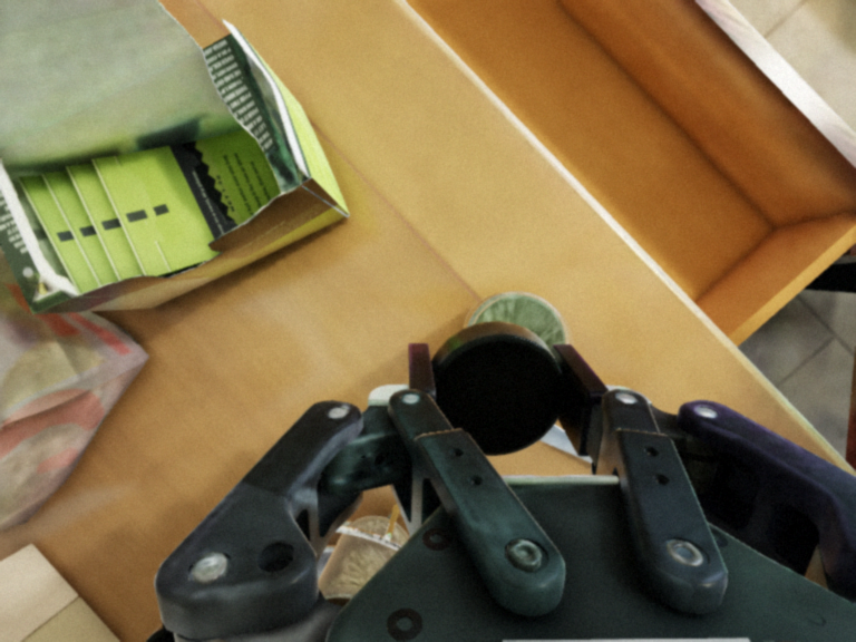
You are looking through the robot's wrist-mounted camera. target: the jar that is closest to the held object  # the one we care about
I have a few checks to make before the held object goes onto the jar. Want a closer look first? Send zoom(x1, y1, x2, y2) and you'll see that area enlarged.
zoom(350, 210, 600, 460)
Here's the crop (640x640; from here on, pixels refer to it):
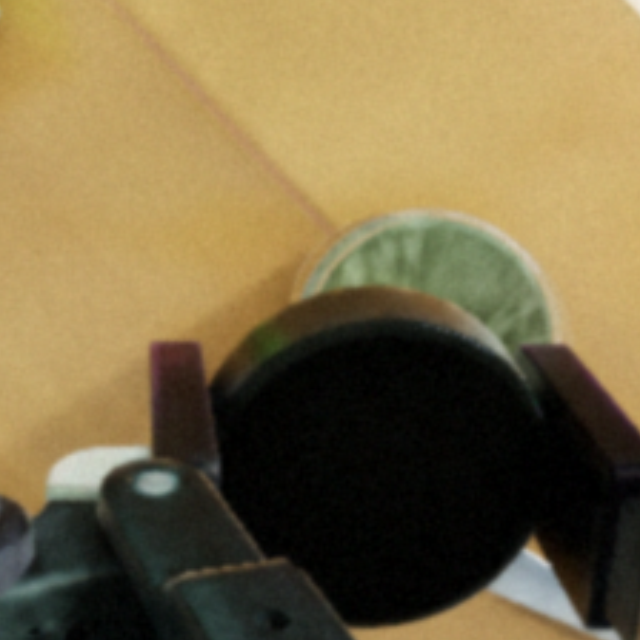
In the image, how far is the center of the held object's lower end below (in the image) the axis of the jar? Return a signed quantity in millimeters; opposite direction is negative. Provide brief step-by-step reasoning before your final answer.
Leading end at (362, 438), jar at (429, 342)
Gap along the axis ≈ 29.1 mm
Pushed straight on, it lands at (350, 408)
Its miss has a component of 66.8 px toward the bottom of the picture
Scale that way ≈ 6.24 px/mm
Offset = 66.8 / 6.24 = 10.7 mm
=> +10.7
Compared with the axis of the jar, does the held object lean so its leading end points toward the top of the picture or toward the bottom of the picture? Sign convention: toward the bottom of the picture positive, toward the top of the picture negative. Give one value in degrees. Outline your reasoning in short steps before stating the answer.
Leading end at (362, 438)
10 mm back along its center line: (375, 475)
If it were straight, that would be at (367, 451)
The difference has a component of 25.0 px toward the bottom of the picture
At about 7.72 px/mm, that's 25.0 / 7.72 = 3.2 mm
Its back end leans asin(3.2 / 10) = 19° that way, so its leading end points toward the top of the picture
=> -19
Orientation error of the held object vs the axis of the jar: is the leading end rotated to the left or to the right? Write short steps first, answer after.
Leading end at (362, 438)
10 mm back along its center line: (375, 475)
If it were straight, that would be at (367, 451)
The difference has a component of 7.8 px to the right
At about 7.87 px/mm, that's 7.8 / 7.87 = 1.0 mm
Its back end leans asin(1.0 / 10) = 6° that way, so its leading end points to the left
=> left
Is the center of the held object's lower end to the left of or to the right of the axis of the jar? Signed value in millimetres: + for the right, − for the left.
-12.3
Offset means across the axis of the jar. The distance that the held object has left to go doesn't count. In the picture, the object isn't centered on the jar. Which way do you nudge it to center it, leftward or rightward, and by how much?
Rightward, 12.3 mm
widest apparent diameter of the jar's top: 237 px
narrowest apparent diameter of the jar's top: 229 px
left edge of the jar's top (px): (311, 341)
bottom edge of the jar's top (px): (428, 458)
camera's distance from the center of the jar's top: 19.8 cm
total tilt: 20°
